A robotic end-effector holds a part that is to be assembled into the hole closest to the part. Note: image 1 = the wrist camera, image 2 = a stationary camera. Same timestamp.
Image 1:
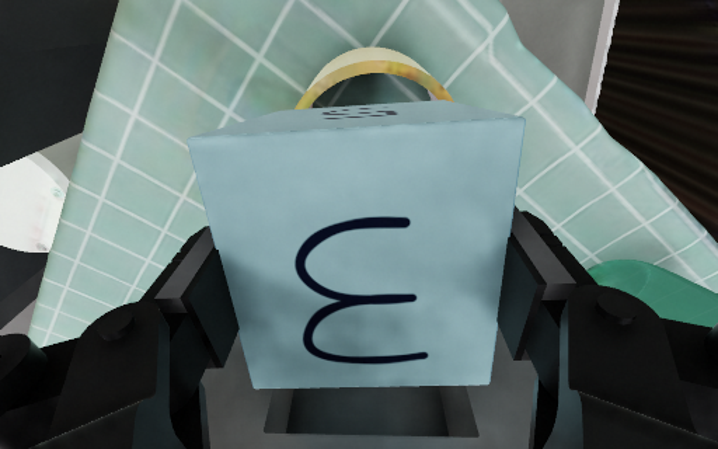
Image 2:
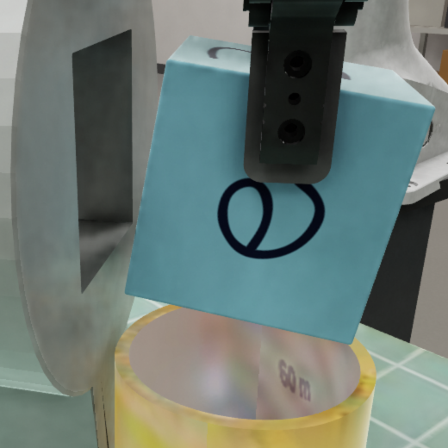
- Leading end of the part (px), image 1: [369, 306]
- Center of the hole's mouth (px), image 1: [369, 336]
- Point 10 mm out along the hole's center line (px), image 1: [370, 319]
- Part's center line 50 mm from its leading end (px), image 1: [361, 175]
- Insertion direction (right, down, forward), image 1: [-0.01, 0.83, 0.55]
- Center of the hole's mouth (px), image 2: [107, 154]
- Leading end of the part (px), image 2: [157, 157]
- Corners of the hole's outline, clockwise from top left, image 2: [71, 53], [131, 28], [132, 223], [81, 294]
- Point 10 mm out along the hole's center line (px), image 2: [137, 155]
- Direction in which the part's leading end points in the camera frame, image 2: [-0.97, -0.22, 0.14]
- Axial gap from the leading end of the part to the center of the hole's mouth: 16.7 mm
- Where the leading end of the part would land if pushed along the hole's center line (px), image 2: [108, 155]
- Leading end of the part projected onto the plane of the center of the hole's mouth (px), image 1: [368, 335]
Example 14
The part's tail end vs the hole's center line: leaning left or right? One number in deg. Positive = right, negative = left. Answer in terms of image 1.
-5.0
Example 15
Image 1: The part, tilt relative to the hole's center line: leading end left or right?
Right
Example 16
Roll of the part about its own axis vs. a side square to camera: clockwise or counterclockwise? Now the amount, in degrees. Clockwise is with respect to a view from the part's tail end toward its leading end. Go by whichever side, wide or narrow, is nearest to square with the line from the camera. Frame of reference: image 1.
Clockwise, 2.3°
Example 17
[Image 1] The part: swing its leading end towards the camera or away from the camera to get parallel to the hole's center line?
Away
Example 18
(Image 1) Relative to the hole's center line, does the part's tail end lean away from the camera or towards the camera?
Away
